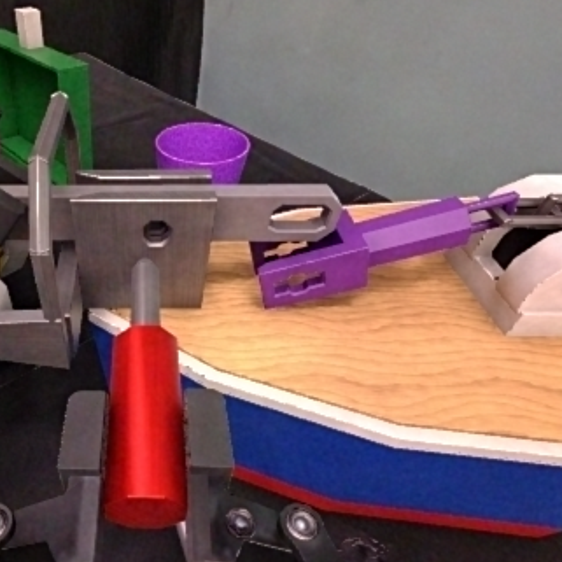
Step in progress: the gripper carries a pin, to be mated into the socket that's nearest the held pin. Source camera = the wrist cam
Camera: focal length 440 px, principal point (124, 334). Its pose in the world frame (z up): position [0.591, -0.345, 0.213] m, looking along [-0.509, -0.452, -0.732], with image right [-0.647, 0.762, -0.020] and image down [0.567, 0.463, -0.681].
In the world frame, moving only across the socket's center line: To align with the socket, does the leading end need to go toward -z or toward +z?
-z
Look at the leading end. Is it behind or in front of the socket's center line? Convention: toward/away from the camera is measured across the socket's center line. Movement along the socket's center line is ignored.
In front
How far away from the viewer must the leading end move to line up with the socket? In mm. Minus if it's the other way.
+7.4
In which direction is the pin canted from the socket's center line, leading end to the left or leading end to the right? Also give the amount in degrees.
0°
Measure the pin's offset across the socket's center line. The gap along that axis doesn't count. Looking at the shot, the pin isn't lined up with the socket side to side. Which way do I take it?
Right
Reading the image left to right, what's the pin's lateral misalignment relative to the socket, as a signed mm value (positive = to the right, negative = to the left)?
-4.1 mm
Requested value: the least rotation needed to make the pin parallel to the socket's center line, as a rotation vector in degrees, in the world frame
[0, 0, 0]
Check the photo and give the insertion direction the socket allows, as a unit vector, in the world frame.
[-0.78, -0.62, 0.01]
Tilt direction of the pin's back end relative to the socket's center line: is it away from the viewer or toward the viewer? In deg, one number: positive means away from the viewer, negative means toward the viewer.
+1
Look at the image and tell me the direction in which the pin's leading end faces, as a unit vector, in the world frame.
[-0.78, -0.62, 0.02]
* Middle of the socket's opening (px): (156, 233)
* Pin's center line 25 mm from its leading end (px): (145, 322)
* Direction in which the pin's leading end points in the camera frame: [0.03, -0.74, 0.67]
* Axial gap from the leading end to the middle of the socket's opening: 26.1 mm
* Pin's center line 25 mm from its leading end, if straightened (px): (145, 321)
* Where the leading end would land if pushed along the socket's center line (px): (144, 216)
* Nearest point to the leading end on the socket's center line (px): (158, 281)
